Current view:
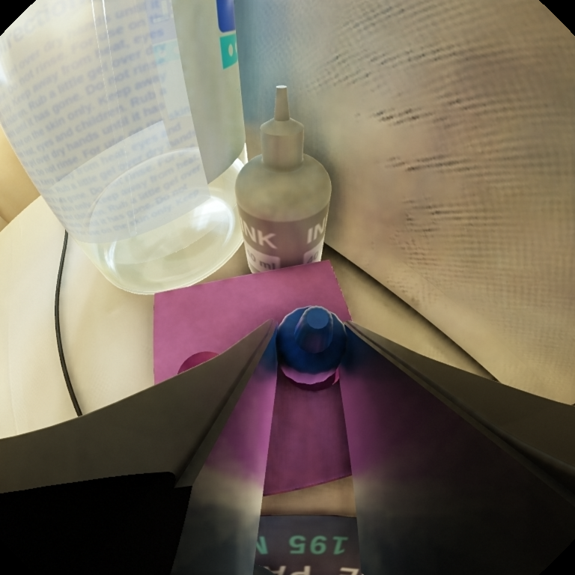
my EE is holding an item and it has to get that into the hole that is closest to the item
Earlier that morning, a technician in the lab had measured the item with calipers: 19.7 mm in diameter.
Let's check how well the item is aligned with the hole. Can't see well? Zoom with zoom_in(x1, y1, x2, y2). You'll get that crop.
zoom_in(250, 250, 400, 400)
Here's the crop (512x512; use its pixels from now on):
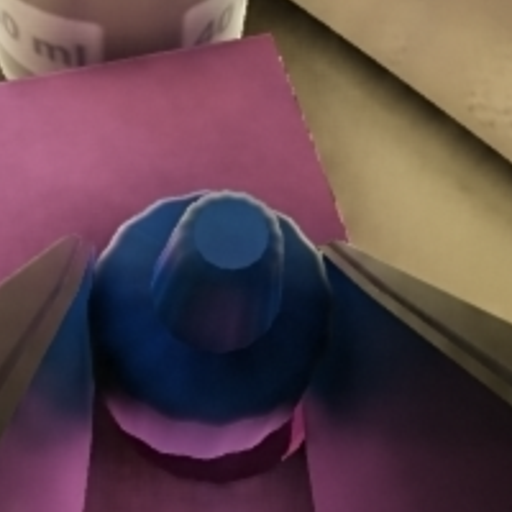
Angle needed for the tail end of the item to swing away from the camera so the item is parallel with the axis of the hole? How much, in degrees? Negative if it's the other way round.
4.3
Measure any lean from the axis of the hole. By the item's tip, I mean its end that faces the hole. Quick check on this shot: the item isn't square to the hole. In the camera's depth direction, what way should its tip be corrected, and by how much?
Toward the camera, 4.3°
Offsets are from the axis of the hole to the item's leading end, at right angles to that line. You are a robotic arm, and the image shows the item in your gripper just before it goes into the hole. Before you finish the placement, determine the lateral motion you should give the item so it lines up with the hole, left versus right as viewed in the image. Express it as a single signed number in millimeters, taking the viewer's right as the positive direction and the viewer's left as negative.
+2.0 mm
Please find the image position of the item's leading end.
(201, 346)
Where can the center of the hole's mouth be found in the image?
(214, 376)
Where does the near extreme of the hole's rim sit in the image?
(184, 480)
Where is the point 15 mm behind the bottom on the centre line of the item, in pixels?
(214, 297)
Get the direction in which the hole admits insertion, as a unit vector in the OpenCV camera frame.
[0.00, 0.53, 0.85]
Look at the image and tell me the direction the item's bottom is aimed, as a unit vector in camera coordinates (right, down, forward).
[0.01, 0.46, 0.89]
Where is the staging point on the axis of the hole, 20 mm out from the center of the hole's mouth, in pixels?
(237, 304)
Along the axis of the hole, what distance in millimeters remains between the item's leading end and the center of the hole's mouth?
8.8 mm
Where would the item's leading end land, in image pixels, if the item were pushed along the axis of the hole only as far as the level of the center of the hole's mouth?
(194, 374)
